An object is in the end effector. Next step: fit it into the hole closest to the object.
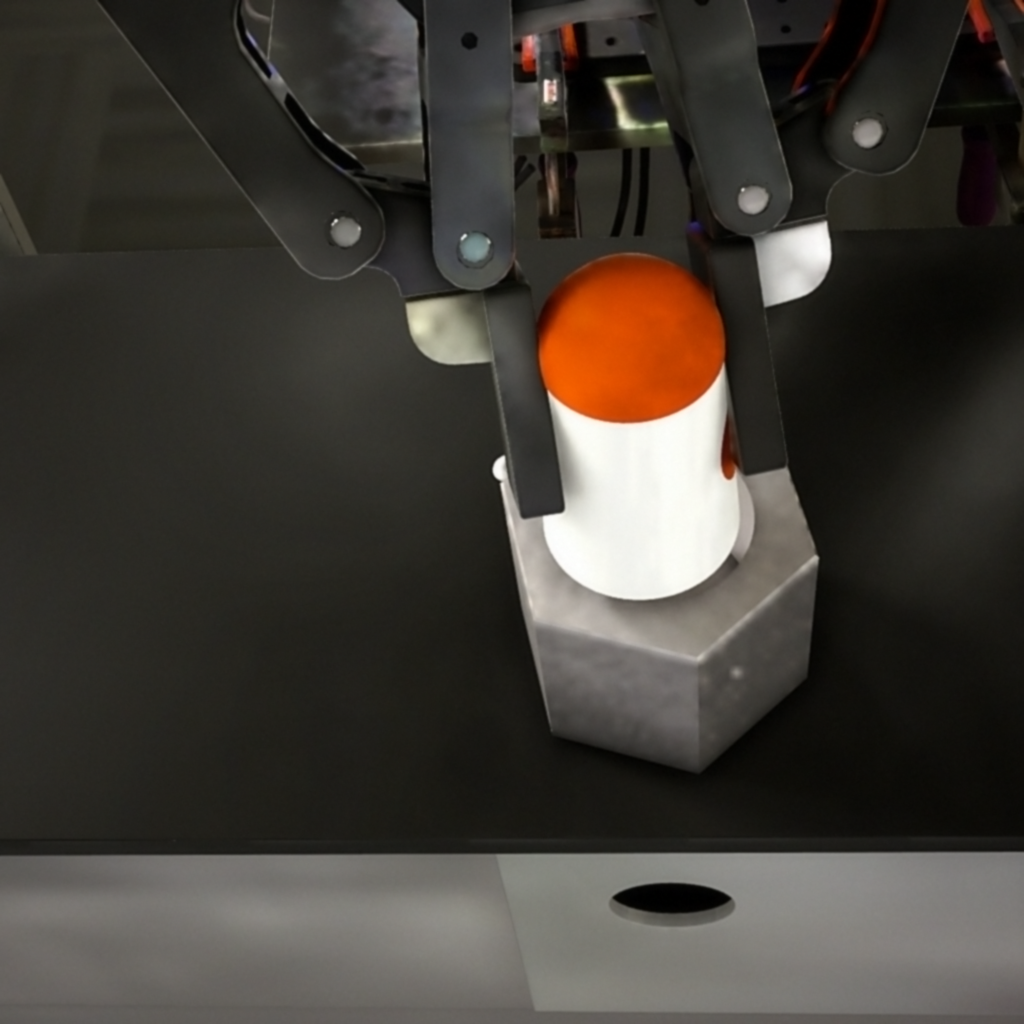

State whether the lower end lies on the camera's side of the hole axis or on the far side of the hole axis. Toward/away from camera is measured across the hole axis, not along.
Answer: Camera's side
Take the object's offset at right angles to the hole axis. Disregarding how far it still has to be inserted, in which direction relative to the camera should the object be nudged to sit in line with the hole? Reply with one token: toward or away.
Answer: away
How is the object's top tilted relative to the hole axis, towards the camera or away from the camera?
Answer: Away
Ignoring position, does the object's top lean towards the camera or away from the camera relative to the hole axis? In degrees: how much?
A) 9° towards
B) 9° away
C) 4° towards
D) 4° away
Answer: D
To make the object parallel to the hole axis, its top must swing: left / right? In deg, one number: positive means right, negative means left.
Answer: 0
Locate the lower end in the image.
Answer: (641, 521)
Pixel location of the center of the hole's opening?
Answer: (656, 517)
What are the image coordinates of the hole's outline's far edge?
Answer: (651, 437)
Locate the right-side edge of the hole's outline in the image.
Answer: (754, 512)
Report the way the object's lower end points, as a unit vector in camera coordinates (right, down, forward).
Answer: [0.10, 0.59, 0.80]
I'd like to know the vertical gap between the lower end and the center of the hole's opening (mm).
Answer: 8.3 mm
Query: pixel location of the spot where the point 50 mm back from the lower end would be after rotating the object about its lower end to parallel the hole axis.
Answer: (631, 345)
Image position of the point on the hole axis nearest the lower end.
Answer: (654, 492)
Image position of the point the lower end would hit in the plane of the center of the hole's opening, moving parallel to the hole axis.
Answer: (642, 546)
